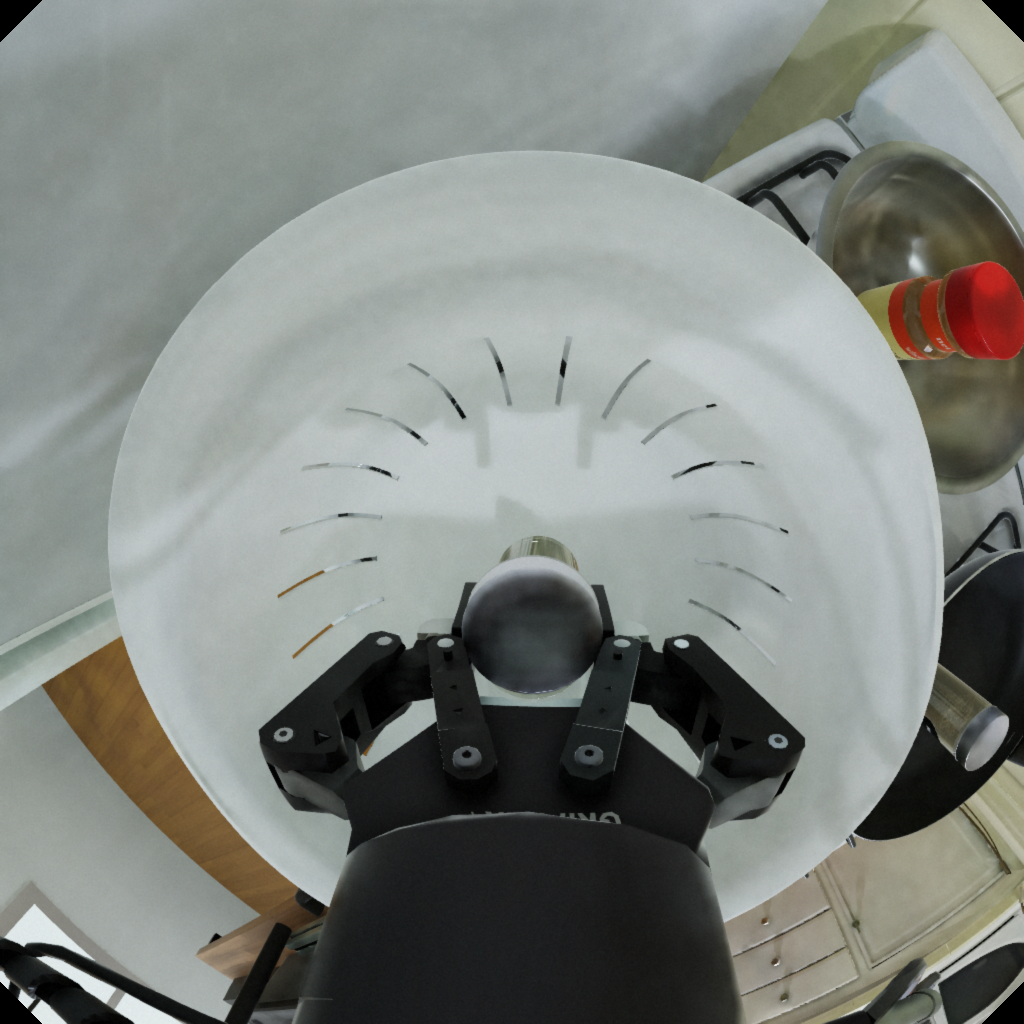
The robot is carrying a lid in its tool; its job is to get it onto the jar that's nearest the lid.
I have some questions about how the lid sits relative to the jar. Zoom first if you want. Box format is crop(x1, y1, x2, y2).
crop(400, 450, 700, 750)
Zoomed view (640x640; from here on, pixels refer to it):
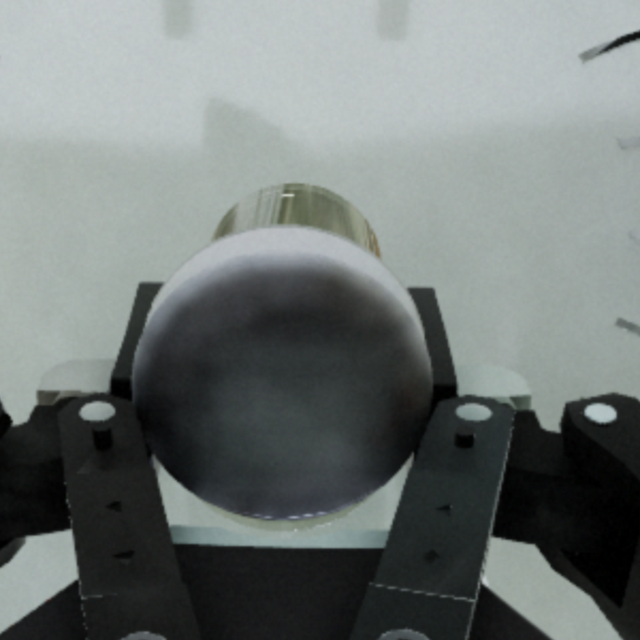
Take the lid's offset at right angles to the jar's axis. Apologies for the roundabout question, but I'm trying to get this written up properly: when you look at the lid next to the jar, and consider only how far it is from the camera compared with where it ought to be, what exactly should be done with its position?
Move it farther from the camera
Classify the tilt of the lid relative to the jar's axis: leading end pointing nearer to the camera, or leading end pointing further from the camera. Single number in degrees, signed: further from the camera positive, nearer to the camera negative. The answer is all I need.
2
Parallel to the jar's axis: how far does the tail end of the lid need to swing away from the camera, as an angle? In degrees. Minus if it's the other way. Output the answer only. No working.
2
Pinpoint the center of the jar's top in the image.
x=282, y=438
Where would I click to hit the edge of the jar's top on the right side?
x=398, y=444
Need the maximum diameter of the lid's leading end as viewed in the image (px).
283 px
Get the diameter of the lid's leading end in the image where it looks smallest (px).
258 px
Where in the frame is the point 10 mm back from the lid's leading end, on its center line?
x=282, y=385
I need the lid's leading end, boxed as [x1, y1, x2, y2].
[142, 222, 425, 482]
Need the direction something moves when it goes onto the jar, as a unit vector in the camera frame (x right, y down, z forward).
[0.07, -0.20, 0.98]
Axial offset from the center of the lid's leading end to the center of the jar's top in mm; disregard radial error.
3.5 mm
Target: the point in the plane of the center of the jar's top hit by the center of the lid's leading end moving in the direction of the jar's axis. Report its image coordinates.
x=284, y=350
